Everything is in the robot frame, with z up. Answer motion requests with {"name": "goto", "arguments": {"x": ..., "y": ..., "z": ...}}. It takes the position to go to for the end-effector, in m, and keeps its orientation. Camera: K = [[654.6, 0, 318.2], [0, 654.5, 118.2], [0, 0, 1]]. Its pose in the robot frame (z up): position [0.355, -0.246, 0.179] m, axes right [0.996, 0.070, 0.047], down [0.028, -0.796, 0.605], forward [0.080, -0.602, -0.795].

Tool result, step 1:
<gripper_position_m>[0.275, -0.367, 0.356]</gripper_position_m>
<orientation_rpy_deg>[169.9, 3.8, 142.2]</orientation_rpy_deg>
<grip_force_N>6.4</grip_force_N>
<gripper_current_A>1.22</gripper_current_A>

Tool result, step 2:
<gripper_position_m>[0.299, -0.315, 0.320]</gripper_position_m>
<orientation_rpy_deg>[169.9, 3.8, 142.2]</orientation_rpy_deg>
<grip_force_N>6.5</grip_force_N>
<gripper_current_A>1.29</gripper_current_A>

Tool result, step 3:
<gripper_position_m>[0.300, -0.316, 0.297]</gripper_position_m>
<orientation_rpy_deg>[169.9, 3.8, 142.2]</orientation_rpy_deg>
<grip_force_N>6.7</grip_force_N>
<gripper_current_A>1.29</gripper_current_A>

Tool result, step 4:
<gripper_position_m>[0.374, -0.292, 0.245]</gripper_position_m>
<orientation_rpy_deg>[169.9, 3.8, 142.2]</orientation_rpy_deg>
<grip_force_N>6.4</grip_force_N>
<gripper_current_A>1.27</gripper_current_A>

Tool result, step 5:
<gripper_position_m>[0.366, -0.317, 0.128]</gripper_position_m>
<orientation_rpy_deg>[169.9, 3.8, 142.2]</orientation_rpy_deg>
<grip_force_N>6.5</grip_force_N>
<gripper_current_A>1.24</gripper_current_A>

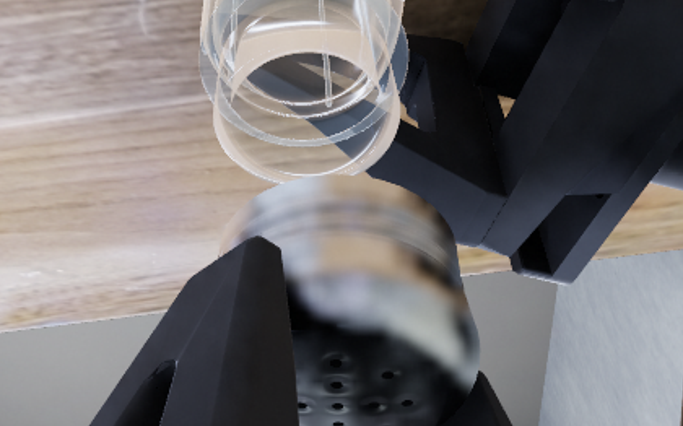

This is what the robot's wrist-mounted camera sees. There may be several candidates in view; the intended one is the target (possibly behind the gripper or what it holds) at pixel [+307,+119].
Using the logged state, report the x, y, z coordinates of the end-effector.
[0.366, -0.317, 0.128]

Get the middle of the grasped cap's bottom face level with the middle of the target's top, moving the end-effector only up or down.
{"name": "goto", "arguments": {"x": 0.366, "y": -0.317, "z": 0.106}}

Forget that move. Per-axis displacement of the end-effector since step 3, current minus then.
[0.066, -0.001, -0.169]

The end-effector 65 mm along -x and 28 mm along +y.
{"name": "goto", "arguments": {"x": 0.301, "y": -0.289, "z": 0.128}}
